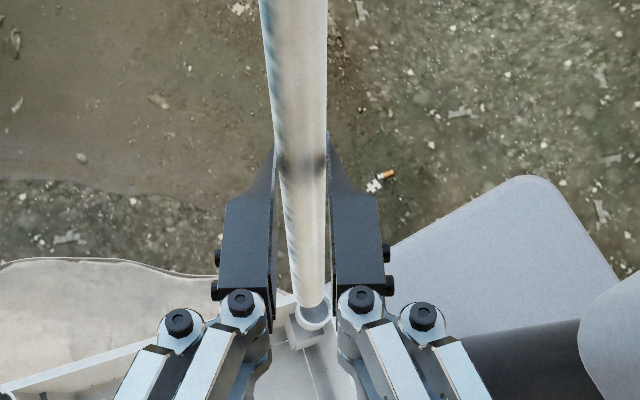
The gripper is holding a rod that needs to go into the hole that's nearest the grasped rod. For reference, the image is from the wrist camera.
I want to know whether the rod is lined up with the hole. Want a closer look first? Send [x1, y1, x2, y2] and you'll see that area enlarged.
[240, 240, 350, 350]
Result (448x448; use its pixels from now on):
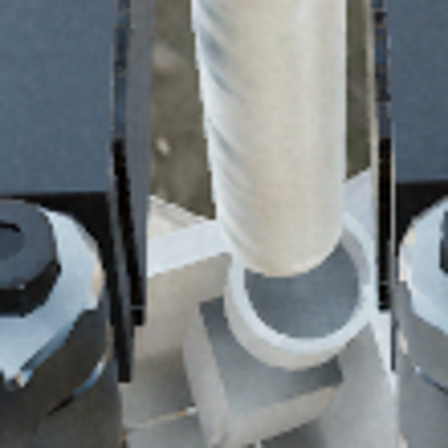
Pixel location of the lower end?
(280, 217)
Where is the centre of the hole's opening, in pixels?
(306, 276)
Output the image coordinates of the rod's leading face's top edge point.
(281, 157)
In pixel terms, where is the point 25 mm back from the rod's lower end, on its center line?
(276, 136)
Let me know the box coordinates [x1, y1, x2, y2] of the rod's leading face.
[217, 157, 343, 277]
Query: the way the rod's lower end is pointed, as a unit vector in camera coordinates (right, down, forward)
[0.00, 0.46, 0.89]
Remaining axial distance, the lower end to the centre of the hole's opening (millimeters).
Can't tell exactly from nearly end-on: about 2 to 35 mm. A side view would help.
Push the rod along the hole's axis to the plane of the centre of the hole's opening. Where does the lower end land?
(273, 236)
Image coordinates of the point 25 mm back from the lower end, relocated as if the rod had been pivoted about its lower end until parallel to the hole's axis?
(291, 189)
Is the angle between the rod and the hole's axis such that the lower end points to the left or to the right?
right
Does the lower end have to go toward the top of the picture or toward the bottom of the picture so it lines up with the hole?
down
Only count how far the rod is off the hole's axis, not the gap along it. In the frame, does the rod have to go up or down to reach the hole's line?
It has to go down in the frame.
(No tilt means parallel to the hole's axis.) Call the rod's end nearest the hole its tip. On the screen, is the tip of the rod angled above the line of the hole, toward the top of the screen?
No
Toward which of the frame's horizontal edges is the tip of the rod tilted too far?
Toward the bottom edge
